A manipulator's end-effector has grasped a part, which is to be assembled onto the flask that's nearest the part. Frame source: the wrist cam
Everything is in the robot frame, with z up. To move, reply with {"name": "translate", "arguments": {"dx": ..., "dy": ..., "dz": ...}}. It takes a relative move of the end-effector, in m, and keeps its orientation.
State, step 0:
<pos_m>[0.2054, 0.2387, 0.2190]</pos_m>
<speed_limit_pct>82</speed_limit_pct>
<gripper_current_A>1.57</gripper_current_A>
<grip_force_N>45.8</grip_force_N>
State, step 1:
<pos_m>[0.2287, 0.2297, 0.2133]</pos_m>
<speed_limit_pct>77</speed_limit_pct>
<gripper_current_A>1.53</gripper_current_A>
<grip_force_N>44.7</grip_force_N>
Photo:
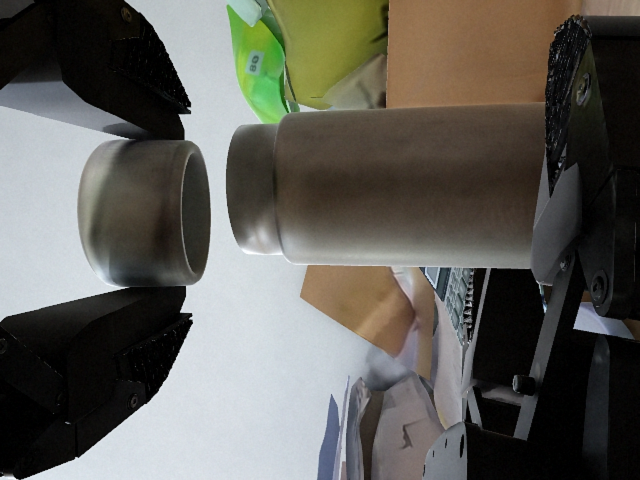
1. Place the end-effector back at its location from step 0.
{"name": "translate", "arguments": {"dx": -0.0233, "dy": 0.0090, "dz": 0.0057}}
